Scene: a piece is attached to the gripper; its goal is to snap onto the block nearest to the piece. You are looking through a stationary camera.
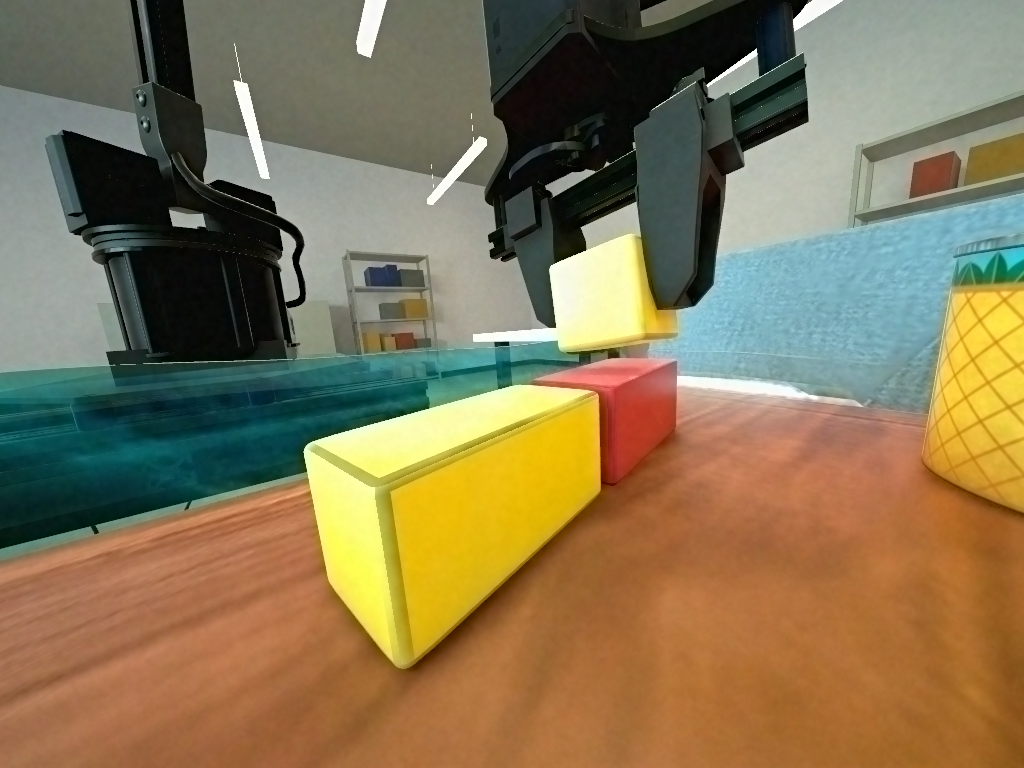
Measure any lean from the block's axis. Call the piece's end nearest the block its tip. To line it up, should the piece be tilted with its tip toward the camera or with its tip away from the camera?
Tilt it 6° with its tip away from the camera.
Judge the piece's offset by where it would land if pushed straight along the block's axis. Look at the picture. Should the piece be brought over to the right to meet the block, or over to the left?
left
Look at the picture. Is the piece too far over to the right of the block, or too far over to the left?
right
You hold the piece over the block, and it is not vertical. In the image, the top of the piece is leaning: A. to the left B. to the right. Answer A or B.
A
